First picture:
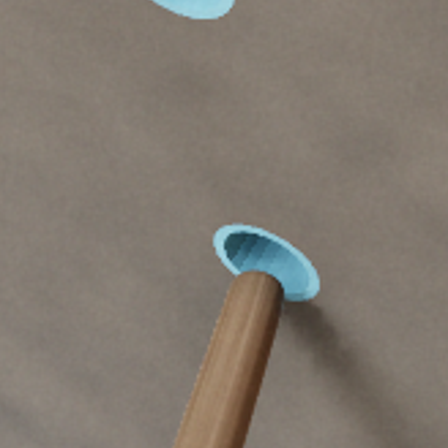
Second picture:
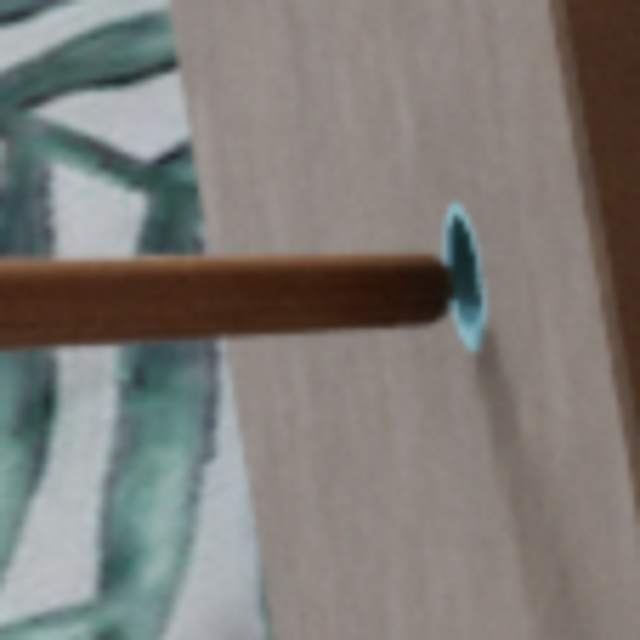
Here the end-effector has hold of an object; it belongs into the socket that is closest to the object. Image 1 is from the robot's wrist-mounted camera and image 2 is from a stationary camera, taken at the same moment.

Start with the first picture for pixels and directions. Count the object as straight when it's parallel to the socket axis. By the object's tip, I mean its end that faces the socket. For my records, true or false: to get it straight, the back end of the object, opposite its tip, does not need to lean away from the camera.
False
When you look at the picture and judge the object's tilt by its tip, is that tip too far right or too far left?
The tip is too far left.
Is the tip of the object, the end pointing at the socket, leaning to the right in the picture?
No
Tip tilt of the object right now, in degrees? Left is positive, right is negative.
+10°
